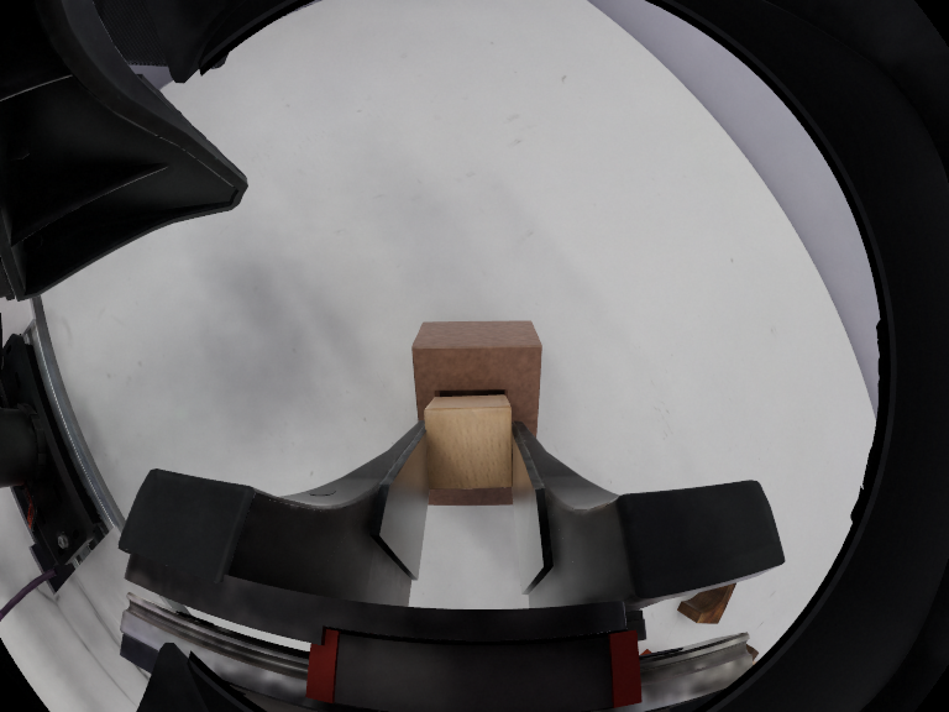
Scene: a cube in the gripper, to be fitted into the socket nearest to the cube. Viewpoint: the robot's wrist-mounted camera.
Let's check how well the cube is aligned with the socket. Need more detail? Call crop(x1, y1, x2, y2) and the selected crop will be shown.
crop(390, 350, 550, 510)
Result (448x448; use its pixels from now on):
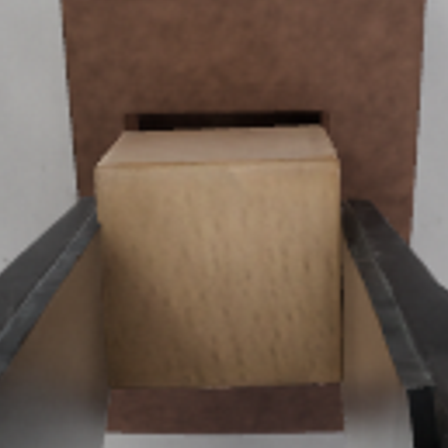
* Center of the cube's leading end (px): (226,225)
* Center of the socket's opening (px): (228,199)
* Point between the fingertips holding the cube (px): (222,181)
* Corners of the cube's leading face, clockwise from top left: (122,131), (324,124), (328,314), (132,320)
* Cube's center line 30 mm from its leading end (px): (220,278)
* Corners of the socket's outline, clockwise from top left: (123,112), (329,110), (325,277), (135,278)
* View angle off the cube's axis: 13.2°
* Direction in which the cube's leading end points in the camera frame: [0.02, -0.04, 1.00]
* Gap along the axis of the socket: 11 mm
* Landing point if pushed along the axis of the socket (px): (227,188)

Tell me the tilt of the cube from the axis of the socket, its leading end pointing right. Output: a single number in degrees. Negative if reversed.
0.9

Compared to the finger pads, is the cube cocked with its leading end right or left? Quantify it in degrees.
Left, 0.8°

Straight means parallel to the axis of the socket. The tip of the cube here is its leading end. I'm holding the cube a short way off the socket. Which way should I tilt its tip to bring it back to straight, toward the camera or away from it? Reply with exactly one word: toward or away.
toward

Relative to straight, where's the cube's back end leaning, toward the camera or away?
It's leaning toward the camera.

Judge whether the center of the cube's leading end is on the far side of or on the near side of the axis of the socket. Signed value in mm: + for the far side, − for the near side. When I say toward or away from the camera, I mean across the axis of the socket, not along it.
-2

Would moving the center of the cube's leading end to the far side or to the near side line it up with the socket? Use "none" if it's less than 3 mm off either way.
none
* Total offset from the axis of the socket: 2 mm
